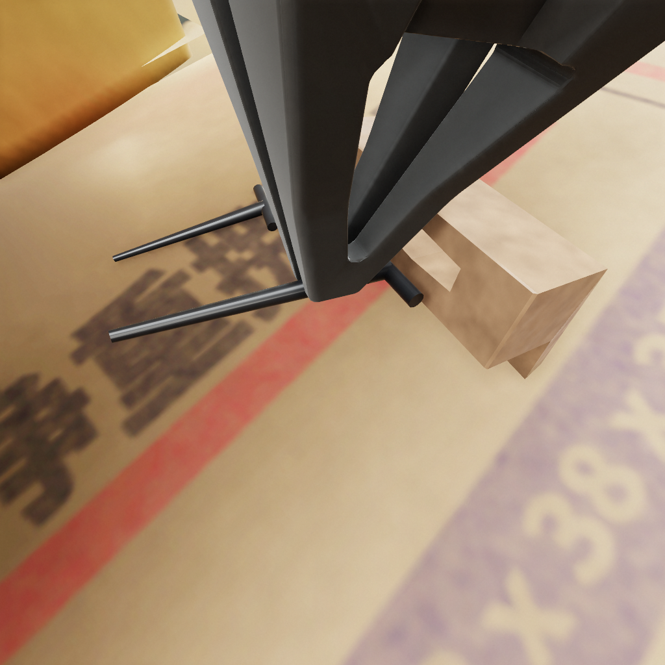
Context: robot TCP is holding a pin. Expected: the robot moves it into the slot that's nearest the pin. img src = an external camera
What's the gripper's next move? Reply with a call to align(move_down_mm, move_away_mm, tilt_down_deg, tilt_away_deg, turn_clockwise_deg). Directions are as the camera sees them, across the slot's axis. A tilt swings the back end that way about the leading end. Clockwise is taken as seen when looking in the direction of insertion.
align(-4.3, -7.6, 0, 1, 0)
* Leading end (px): [392, 266]
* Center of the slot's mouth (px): [416, 244]
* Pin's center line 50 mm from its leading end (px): [218, 310]
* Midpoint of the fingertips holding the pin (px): [327, 285]
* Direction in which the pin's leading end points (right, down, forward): [0.85, -0.27, 0.44]
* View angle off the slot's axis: 50.4 deg
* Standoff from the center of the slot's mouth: 3.7 mm
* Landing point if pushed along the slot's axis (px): [403, 264]
